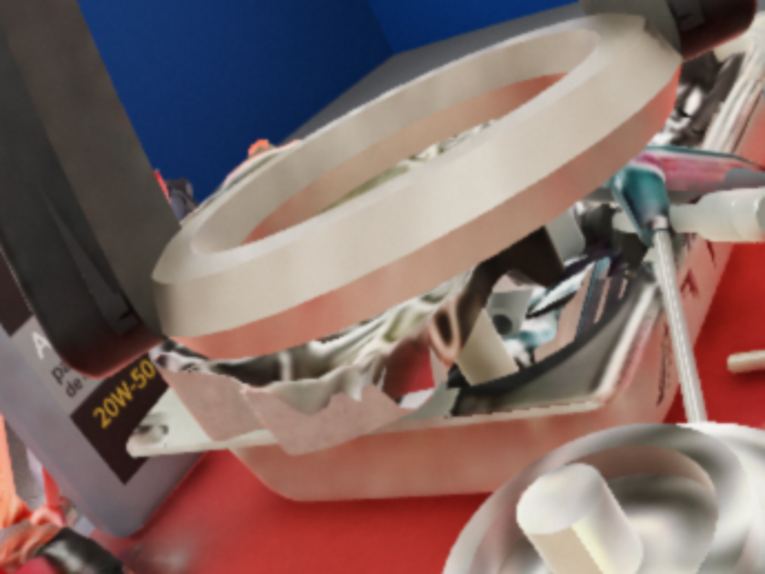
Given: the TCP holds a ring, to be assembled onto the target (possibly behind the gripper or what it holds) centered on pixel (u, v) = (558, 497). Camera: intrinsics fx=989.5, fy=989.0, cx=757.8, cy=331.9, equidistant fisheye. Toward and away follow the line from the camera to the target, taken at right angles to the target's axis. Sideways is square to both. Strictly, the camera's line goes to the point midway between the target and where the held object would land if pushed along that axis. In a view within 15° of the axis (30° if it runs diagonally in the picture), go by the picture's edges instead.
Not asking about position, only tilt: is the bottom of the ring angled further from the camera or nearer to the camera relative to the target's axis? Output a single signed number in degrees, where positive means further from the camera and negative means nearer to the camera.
-4
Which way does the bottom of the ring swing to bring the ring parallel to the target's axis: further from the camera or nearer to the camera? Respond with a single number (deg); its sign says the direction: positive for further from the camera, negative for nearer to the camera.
4
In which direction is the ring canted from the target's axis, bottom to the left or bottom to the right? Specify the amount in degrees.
2 deg left
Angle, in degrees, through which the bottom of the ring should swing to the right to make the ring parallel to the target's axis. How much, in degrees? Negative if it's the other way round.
2
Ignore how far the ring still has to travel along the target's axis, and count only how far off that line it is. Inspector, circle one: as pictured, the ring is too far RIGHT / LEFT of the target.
Right
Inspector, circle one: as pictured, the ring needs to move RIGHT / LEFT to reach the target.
Left
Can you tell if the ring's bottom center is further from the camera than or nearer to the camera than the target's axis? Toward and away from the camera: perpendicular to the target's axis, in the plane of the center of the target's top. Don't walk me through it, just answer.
Further
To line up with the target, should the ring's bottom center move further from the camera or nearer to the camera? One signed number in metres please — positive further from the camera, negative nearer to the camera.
-0.001
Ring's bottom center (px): [423, 198]
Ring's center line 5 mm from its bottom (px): [392, 136]
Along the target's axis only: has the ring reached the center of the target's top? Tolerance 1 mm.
No
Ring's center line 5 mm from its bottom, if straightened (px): [391, 138]
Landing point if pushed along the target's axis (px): [581, 474]
